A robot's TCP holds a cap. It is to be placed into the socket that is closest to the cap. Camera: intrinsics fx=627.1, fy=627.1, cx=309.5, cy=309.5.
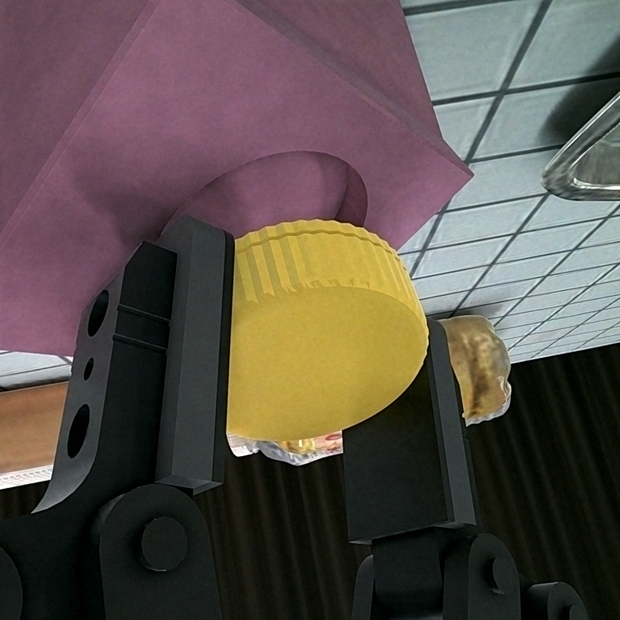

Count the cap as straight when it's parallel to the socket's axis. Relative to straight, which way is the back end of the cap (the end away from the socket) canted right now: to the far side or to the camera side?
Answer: Camera side
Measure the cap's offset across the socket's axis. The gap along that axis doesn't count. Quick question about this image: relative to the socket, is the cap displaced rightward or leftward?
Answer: It's displaced leftward.
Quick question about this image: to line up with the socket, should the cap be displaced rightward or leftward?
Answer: It should be displaced rightward.
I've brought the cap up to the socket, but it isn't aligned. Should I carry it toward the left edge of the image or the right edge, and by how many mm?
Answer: The right edge, 1.1 mm
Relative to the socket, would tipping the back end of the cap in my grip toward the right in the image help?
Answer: Yes
